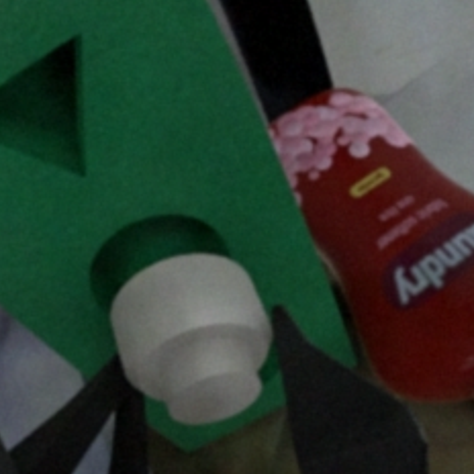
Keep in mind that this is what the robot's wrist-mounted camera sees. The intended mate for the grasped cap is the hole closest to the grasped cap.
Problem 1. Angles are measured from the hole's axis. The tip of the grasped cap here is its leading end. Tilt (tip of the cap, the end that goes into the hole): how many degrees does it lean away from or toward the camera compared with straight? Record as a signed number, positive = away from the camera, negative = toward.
-3.7°
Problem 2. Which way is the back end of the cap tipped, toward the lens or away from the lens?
Away from the lens
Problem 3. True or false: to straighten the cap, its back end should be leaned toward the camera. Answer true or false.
true
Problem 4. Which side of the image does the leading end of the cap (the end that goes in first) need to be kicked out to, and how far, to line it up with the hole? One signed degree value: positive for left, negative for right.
1.7°
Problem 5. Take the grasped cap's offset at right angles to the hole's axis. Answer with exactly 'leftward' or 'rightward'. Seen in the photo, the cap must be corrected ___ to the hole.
leftward
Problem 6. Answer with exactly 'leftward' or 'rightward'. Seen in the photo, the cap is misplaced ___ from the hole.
rightward
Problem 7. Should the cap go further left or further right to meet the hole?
left
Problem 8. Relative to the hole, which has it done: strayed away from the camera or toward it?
away
